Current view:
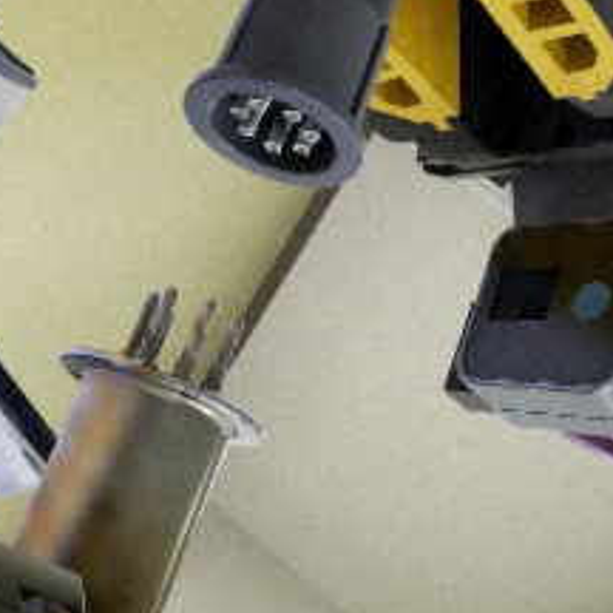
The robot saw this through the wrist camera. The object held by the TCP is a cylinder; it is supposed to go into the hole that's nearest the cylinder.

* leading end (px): (198, 310)
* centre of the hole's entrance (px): (270, 136)
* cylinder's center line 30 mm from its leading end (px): (112, 518)
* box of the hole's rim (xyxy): [207, 94, 335, 174]
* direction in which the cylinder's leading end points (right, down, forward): [0.36, -0.89, 0.28]
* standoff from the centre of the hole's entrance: 32 mm
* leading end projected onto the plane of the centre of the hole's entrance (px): (279, 117)
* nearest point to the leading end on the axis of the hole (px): (192, 321)

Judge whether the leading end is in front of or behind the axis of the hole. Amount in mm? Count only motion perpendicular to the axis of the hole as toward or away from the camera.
in front, 7 mm

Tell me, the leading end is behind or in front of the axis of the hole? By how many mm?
in front, 7 mm
